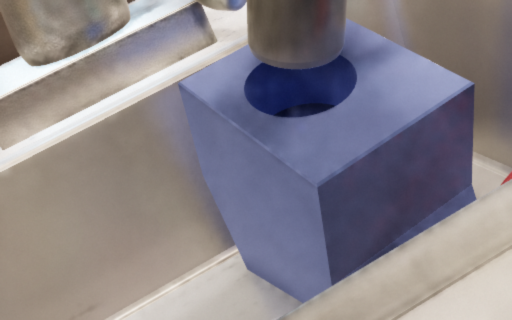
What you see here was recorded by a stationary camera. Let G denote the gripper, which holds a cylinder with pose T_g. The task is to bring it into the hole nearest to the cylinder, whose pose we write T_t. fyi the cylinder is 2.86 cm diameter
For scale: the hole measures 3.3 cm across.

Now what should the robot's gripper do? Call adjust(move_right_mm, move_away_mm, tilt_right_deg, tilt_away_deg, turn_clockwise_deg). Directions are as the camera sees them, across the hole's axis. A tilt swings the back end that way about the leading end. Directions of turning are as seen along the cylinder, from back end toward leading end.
adjust(-0.4, -10.5, -8, -5, 0)

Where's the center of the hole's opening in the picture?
(299, 81)

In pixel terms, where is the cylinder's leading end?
(296, 47)

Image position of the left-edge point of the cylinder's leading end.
(248, 48)

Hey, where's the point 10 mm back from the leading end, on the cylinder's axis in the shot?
(296, 16)

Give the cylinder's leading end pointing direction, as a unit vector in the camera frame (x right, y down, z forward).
[0.02, 0.81, 0.59]

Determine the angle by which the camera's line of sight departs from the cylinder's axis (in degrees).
62 degrees

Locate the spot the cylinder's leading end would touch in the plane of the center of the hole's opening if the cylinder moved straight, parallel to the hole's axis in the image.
(298, 60)

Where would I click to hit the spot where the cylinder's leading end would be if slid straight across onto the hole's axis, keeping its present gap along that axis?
(297, 67)
